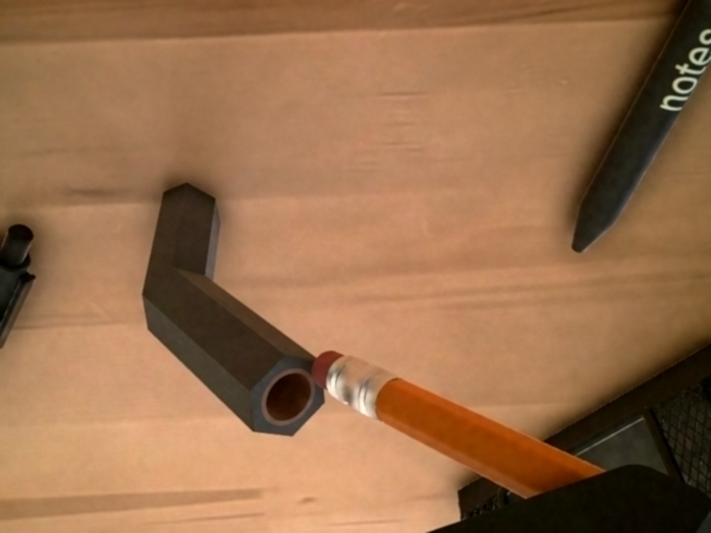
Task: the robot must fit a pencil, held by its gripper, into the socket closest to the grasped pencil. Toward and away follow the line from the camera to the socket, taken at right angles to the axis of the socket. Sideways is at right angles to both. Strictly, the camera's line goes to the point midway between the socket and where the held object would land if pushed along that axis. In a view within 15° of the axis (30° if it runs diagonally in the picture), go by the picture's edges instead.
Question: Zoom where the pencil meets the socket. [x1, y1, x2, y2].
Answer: [220, 230, 460, 470]
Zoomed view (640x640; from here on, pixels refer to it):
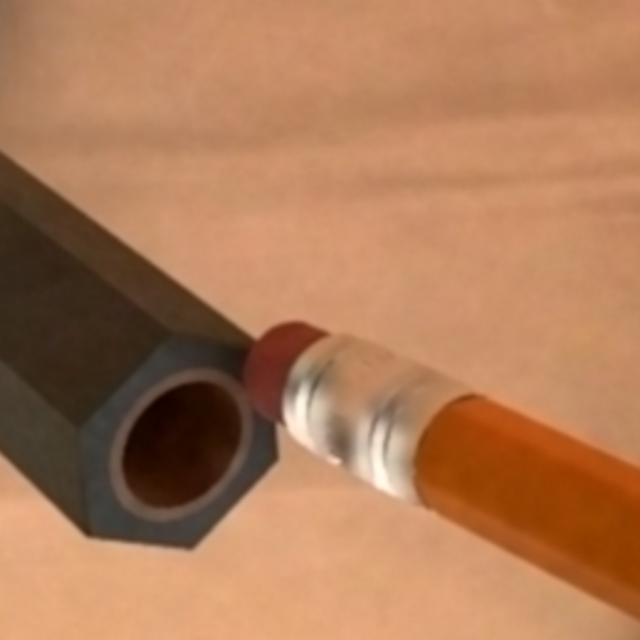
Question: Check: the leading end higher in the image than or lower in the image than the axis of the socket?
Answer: Higher
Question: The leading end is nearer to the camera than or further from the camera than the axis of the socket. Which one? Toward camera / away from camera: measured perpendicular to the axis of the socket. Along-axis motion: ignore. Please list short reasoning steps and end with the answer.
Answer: Leading end at (279, 366), socket at (183, 445)
Gap along the axis ≈ 1.6 mm
Pushed straight in, it lands at (267, 356)
Its miss has a component of 11.5 px further from the camera
Scale that way ≈ 11.23 px/mm
Offset = 11.5 / 11.23 = 1.0 mm
=> Further
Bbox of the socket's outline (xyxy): [121, 380, 242, 508]
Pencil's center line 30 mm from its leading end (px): (599, 522)
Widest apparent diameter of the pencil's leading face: 102 px
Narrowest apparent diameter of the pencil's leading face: 76 px
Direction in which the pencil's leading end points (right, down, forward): [-0.62, -0.20, 0.76]
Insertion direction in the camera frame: [-0.57, -0.31, 0.76]
